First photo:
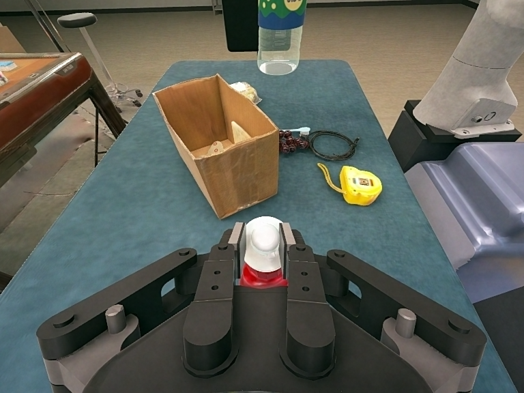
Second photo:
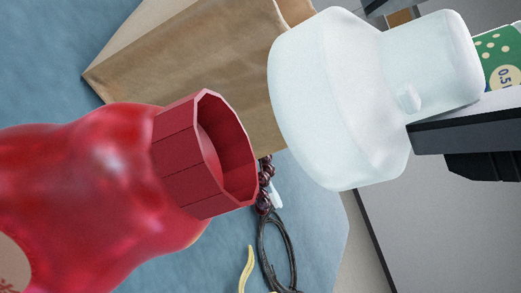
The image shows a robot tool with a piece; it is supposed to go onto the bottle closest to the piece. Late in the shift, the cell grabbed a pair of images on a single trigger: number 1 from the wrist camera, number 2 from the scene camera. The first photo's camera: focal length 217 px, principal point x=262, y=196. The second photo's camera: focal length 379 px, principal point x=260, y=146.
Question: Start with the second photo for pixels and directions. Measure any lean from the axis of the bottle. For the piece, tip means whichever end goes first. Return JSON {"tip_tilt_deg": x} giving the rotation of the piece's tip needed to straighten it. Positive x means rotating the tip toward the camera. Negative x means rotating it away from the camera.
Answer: {"tip_tilt_deg": 16}
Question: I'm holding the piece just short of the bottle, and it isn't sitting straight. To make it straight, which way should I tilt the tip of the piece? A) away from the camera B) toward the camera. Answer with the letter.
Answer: B
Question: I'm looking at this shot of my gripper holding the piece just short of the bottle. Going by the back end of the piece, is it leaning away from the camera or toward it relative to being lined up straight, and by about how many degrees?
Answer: Toward the camera, 16°
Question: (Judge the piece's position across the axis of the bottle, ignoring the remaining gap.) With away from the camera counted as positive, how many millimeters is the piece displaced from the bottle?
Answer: -4.0 mm
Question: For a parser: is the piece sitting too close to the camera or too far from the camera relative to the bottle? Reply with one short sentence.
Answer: It is too close to the camera.
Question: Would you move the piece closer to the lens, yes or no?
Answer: No
